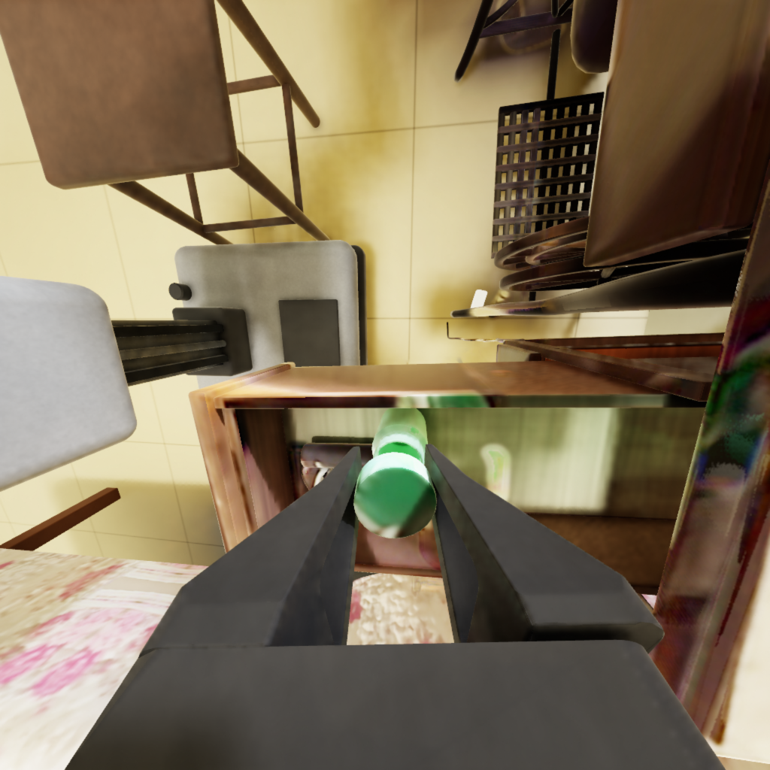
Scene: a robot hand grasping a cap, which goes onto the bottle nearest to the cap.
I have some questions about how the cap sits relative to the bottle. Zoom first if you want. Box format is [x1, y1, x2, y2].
[320, 420, 460, 560]
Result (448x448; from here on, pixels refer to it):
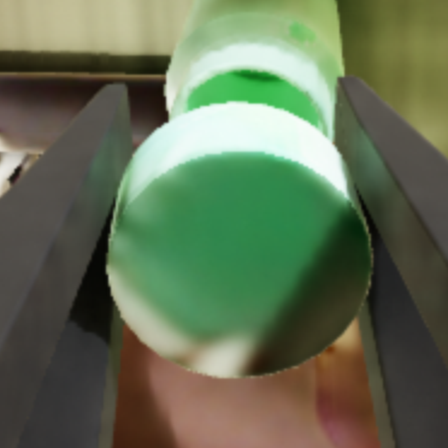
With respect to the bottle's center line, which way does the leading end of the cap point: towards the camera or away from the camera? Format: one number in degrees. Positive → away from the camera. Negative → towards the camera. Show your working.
If it were straight, the cap would be seen about 36° from end-on
It's seen about 35° from end-on
Its tail end leans 36 - 35 = 1° towards the camera, so its leading end points away from the camera
Answer: 1
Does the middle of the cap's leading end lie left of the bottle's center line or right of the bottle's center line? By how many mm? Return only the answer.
0.5 mm left
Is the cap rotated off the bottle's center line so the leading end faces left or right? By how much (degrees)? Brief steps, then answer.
Leading end at (236, 208)
10 mm back along its center line: (239, 264)
If it were straight, that would be at (229, 265)
The difference has a component of 10.4 px right
At about 9.02 px/mm, that's 10.4 / 9.02 = 1.2 mm
Its tail end leans asin(1.2 / 10) = 7° that way, so its leading end points left
Answer: 7° left
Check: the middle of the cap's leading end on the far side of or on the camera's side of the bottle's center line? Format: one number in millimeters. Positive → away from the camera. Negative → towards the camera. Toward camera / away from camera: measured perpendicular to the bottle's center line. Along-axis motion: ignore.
-3.3
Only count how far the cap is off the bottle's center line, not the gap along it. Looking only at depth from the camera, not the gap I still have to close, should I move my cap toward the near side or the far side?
Toward the far side.
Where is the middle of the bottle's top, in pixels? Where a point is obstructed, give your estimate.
(249, 138)
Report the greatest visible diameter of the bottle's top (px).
168
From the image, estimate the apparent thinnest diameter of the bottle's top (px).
147
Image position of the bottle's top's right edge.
(333, 151)
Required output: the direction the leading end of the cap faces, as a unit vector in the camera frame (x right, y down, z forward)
[0.00, -0.23, 0.97]
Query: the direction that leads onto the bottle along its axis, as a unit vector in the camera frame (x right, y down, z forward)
[0.12, -0.24, 0.96]
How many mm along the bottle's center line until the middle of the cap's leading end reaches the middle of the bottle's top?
21.4 mm
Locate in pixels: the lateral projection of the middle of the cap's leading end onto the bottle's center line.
(237, 232)
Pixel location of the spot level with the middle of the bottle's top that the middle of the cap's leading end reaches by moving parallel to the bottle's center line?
(248, 118)
